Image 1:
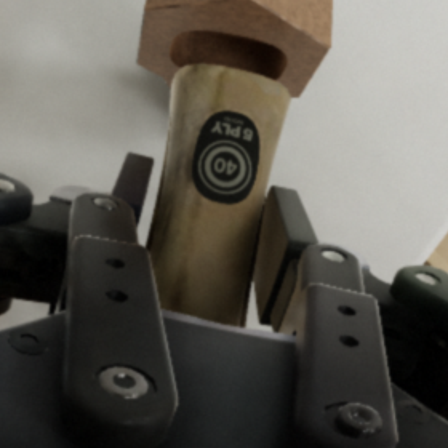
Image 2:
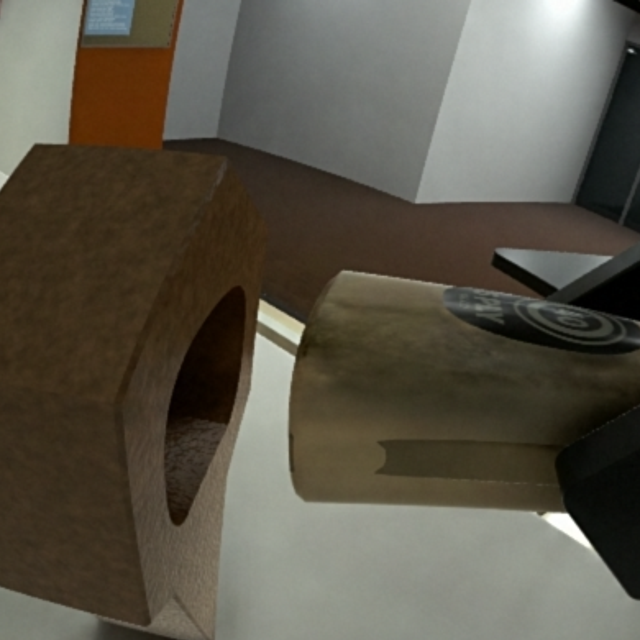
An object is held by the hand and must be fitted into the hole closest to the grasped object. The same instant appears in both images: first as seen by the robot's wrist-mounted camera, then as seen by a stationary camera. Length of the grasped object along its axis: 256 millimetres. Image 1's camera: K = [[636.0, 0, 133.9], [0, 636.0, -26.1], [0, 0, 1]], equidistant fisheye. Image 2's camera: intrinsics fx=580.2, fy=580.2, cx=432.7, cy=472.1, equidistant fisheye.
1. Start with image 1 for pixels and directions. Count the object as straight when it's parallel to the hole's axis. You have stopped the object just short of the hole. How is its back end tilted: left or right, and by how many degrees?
Left, 2°

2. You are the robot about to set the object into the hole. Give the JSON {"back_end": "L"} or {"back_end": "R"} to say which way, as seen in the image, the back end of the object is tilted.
{"back_end": "L"}
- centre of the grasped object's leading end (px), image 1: (231, 90)

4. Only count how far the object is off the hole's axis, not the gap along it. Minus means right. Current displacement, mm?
-2.5 mm

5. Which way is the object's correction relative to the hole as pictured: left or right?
Left
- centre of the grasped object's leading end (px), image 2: (313, 373)
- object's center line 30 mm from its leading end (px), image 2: (539, 402)
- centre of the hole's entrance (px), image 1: (228, 57)
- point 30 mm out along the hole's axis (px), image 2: (426, 435)
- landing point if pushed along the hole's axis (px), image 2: (215, 355)

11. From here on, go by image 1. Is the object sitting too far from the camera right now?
No

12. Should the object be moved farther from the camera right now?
Yes
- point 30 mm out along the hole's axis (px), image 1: (213, 148)

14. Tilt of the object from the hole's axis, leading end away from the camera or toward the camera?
away

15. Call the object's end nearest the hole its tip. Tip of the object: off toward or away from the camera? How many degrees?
Away, 8°
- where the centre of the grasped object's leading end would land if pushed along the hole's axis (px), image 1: (237, 50)
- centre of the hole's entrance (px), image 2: (210, 393)
